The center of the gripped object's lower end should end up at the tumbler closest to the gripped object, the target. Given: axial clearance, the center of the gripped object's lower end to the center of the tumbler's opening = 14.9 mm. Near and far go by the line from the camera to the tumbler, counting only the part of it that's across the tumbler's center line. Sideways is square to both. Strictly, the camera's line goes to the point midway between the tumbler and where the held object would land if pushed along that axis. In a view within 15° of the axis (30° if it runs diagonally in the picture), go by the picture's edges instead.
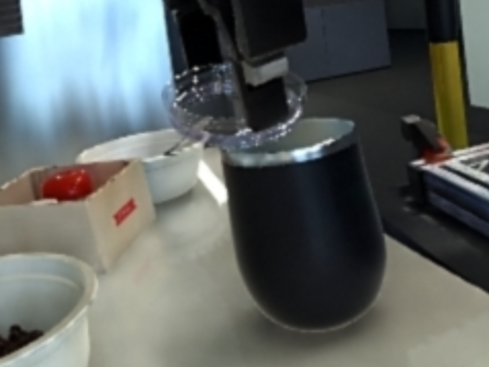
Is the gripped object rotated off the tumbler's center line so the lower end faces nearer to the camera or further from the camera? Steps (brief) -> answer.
If it were straight, the gripped object would be seen about 80° from end-on
It's seen about 65° from end-on
Its tail end leans 80 - 65 = 15° nearer to the camera, so its lower end points further from the camera
Answer: further
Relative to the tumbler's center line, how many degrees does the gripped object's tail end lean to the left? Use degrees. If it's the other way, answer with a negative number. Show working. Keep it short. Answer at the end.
Lower end at (235, 118)
10 mm back along its center line: (234, 101)
If it were straight, that would be at (232, 100)
The difference has a component of 2.0 px to the right
At about 1.84 px/mm, that's 2.0 / 1.84 = 1.1 mm
Its tail end leans asin(1.1 / 10) = 6° that way, so its lower end points to the left
Answer: -6
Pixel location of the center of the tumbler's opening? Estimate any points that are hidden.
(287, 134)
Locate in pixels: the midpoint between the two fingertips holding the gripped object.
(237, 113)
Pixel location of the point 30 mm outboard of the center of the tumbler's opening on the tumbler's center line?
(279, 80)
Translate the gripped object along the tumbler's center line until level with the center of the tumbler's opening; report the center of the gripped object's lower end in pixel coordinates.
(240, 145)
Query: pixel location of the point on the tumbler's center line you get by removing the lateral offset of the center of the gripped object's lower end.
(283, 108)
